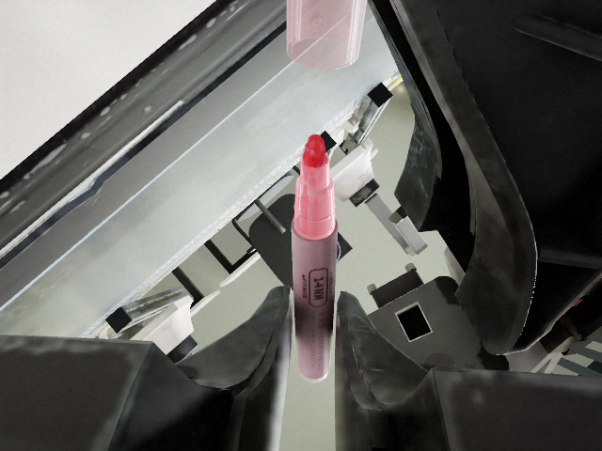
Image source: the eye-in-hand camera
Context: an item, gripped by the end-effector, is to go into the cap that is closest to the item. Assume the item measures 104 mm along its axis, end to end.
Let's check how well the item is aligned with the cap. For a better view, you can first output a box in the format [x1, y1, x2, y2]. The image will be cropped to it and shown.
[130, 0, 440, 310]
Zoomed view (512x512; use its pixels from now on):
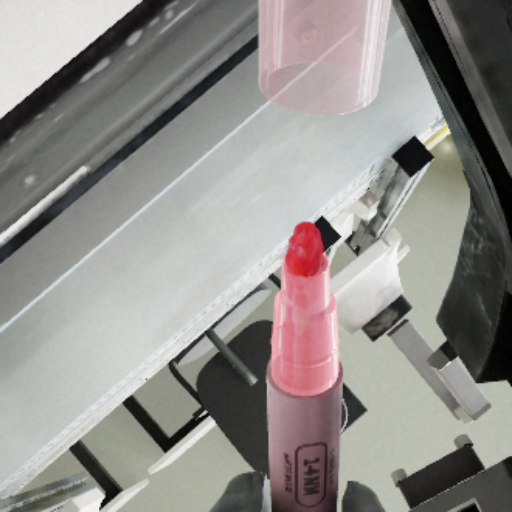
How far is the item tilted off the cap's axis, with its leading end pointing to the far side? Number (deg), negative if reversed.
-1
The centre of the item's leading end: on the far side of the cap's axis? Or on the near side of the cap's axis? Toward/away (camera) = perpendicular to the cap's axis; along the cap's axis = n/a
near side
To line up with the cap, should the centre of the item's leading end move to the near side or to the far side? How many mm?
1.5 mm to the far side
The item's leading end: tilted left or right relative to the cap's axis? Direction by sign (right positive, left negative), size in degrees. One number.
-3
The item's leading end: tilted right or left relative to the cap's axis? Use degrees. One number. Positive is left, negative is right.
3
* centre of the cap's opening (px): [318, 86]
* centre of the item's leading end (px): [306, 223]
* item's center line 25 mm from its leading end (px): [305, 365]
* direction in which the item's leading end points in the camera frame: [-0.02, -0.68, -0.74]
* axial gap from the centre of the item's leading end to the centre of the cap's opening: 16.5 mm
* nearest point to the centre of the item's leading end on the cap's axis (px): [308, 215]
